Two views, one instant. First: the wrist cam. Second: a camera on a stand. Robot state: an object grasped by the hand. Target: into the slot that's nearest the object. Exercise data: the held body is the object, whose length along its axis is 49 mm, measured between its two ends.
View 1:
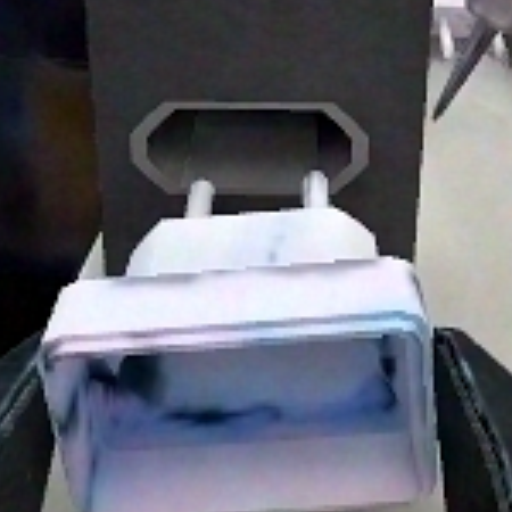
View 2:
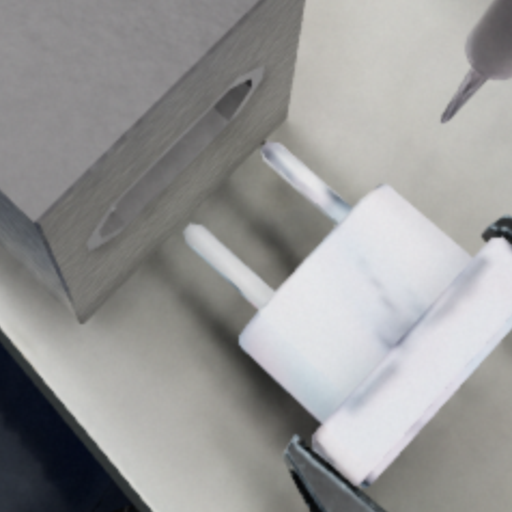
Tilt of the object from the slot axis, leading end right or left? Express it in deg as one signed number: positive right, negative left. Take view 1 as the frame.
-0.3
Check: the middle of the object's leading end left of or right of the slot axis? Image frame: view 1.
right
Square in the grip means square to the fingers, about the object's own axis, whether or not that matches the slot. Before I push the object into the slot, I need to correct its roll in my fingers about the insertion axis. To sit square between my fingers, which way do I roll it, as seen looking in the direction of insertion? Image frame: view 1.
Clockwise
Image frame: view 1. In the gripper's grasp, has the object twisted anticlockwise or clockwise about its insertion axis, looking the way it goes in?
Anticlockwise
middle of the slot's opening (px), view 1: (249, 149)
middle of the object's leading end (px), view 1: (258, 180)
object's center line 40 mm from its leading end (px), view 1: (246, 370)
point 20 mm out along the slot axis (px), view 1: (242, 219)
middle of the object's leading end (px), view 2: (226, 186)
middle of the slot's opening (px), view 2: (177, 158)
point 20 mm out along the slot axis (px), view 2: (264, 238)
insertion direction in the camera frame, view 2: [-0.71, -0.65, 0.27]
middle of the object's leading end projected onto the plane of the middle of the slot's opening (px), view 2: (185, 149)
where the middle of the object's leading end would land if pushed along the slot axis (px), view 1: (260, 149)
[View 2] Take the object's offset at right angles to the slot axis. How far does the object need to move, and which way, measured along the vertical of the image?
2.0 mm toward the bottom
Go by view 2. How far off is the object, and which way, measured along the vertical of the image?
2.0 mm toward the top
